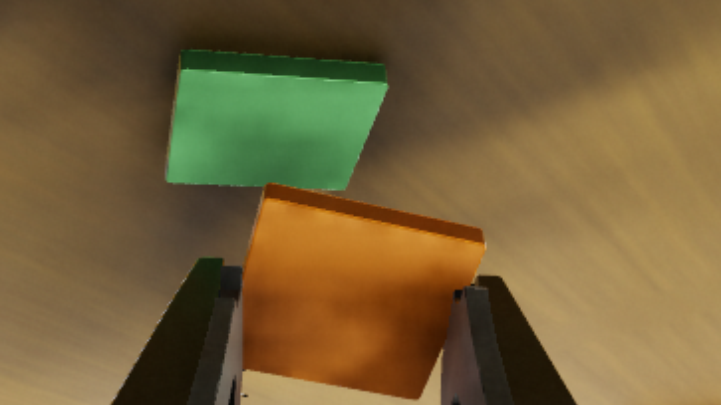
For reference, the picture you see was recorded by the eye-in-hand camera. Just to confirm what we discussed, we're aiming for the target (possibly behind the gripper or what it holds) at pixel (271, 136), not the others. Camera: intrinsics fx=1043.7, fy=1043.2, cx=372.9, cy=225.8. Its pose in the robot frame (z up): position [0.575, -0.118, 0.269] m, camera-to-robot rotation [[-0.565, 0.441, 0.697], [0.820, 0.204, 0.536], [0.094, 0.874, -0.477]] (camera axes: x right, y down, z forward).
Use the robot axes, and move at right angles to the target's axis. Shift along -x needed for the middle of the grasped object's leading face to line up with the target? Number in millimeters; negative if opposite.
-6.0
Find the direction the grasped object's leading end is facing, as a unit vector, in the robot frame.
[0.31, 0.28, -0.91]
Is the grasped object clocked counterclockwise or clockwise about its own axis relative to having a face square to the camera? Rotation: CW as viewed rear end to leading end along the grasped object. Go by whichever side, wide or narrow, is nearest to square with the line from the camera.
clockwise
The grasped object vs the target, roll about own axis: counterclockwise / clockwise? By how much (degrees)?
clockwise, 4 deg
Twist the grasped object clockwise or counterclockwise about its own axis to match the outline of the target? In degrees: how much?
counterclockwise, 4 deg
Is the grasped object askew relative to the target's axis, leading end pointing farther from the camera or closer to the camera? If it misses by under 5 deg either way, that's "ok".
farther
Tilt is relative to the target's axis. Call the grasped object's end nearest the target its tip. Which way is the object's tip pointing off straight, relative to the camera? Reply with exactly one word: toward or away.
away
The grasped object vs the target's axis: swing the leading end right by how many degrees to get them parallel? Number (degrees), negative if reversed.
-4
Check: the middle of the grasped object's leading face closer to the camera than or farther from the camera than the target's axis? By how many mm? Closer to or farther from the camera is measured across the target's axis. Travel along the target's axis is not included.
closer, 2.1 mm
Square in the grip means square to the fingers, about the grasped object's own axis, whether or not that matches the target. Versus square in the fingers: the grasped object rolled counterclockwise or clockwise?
clockwise
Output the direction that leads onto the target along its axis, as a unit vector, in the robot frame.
[0.00, 0.00, -1.00]
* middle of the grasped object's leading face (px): (347, 289)
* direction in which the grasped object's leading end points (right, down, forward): [-0.03, -0.60, 0.80]
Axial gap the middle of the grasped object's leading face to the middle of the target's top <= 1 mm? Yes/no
no
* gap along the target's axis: 23.1 mm
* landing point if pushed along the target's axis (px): (332, 123)
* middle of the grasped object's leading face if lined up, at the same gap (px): (280, 302)
